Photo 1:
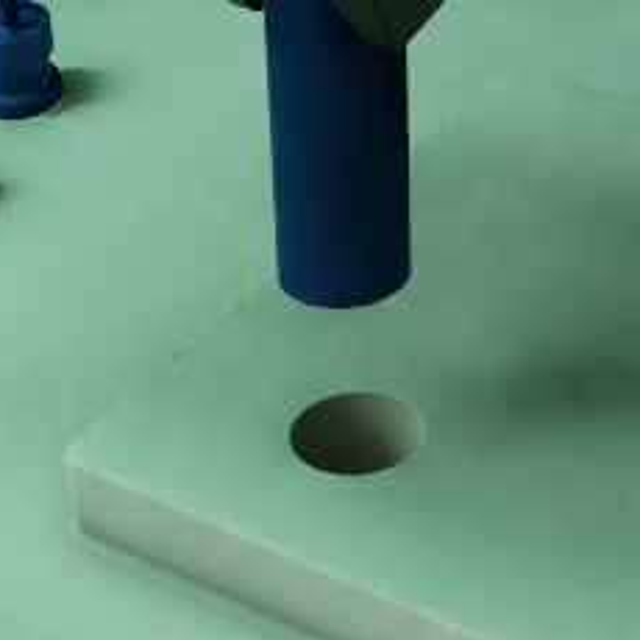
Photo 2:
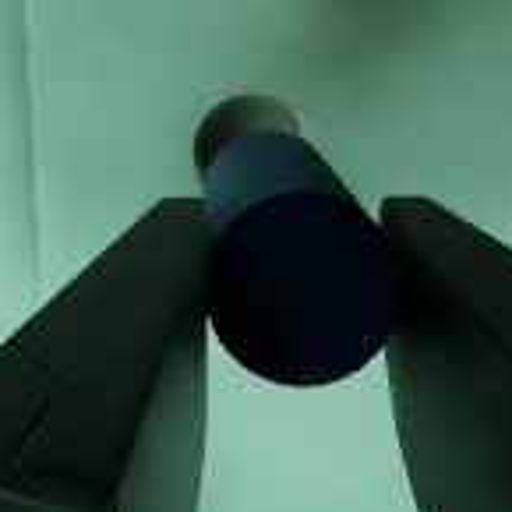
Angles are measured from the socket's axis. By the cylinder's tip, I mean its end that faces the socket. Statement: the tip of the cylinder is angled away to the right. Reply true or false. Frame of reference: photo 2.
true

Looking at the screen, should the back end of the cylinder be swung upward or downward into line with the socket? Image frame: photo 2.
downward
